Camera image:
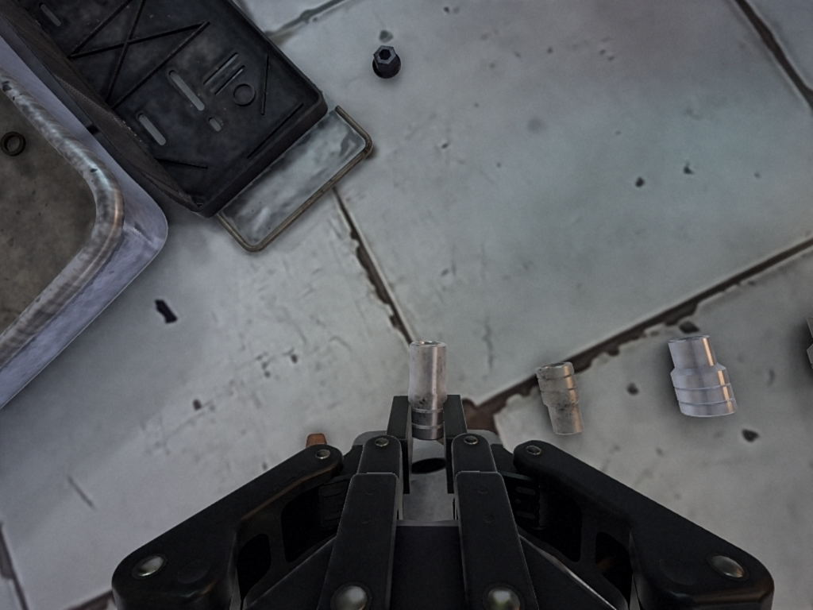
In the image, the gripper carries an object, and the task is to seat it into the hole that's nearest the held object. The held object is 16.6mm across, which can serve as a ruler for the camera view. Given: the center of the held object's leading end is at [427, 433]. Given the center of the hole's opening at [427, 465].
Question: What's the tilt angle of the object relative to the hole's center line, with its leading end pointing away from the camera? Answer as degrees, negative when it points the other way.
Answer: 7.9
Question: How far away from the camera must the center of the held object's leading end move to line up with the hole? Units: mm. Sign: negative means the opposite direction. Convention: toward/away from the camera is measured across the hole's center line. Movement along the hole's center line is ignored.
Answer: 1.6
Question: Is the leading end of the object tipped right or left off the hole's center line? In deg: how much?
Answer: Left, 10.2°
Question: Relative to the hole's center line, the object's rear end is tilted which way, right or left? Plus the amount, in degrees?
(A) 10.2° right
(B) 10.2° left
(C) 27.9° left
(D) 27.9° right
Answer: A
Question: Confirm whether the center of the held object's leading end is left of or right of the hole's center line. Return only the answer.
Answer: Right
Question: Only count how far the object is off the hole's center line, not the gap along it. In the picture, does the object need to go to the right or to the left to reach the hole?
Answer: It needs to go to the left.
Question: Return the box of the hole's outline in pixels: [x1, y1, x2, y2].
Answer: [408, 458, 447, 472]
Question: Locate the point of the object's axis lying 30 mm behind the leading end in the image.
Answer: [428, 364]
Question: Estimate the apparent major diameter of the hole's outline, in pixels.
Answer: 40 px
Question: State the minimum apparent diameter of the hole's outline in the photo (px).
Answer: 13 px
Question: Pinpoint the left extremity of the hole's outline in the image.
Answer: [408, 468]
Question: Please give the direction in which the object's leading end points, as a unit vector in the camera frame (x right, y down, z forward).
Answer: [-0.01, 1.00, 0.02]
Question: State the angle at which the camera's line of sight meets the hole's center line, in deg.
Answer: 73.1°
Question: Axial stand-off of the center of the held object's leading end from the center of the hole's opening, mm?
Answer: 13.4 mm
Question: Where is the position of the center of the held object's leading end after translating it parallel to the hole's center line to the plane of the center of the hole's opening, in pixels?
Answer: [432, 465]
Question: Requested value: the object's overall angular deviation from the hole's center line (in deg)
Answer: 12.9°
